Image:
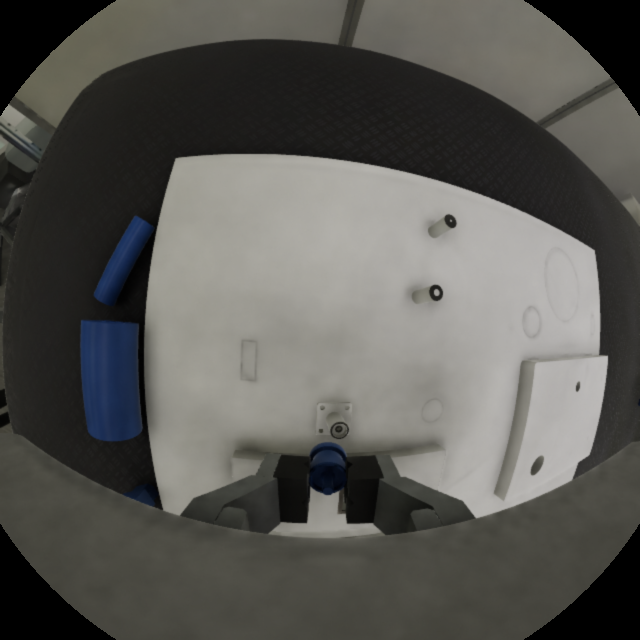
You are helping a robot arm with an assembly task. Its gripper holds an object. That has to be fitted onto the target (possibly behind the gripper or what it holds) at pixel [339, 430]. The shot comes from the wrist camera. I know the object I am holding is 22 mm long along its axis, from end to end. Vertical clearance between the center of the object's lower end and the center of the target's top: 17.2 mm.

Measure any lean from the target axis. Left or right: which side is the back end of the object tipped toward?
Left
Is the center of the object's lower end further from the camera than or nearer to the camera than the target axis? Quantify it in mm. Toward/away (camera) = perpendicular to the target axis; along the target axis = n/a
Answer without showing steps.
further, 1 mm
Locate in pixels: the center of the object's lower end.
(327, 458)
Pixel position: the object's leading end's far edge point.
(333, 472)
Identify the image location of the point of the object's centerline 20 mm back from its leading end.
(327, 487)
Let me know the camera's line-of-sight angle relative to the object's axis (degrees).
29 degrees
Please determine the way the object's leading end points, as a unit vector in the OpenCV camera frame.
[0.03, 0.02, 1.00]
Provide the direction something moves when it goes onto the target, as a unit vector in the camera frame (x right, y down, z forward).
[-0.11, 0.03, 0.99]
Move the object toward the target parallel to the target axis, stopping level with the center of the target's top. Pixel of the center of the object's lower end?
(322, 440)
